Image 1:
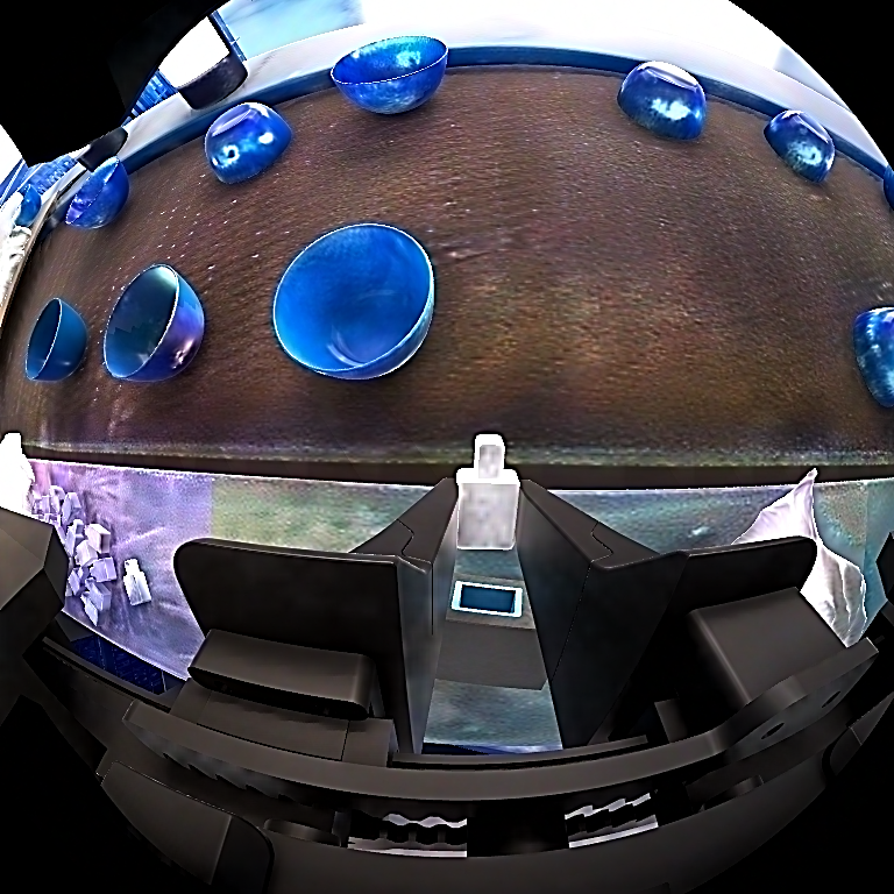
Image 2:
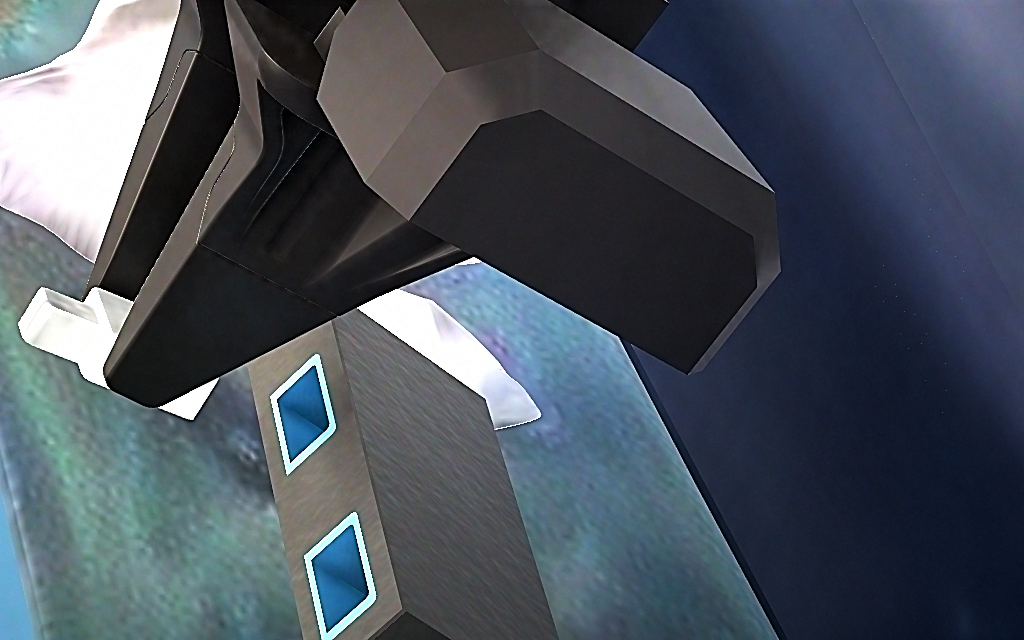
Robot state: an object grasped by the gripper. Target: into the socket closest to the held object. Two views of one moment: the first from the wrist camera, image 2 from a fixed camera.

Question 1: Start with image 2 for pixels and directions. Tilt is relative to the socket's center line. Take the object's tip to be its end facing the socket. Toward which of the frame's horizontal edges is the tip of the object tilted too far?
Toward the top edge
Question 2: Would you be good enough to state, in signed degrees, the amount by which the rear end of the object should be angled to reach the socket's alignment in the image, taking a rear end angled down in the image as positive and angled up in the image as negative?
-10.9°
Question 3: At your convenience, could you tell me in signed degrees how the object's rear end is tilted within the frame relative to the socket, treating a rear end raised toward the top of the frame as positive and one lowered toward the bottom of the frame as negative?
-10.9°
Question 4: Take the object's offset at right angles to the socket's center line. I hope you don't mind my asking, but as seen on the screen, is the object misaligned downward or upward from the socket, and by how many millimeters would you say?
Downward, 4.4 mm
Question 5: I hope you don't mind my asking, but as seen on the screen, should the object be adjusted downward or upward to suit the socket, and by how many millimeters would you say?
Upward, 4.4 mm
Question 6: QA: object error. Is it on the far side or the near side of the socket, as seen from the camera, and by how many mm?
Near side, 2.1 mm
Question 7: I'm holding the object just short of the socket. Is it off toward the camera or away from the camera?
It's off toward the camera.
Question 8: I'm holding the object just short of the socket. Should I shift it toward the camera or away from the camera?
I should shift it away from the camera.
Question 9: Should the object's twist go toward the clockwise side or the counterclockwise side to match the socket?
clockwise
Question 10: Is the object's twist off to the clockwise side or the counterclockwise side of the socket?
counterclockwise
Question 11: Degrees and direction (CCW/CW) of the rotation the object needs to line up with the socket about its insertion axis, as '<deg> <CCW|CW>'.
7.2 CW
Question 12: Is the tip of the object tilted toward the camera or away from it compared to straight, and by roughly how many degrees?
Toward the camera, 2.5°
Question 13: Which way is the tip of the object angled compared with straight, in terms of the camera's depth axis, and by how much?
Toward the camera, 2.5°
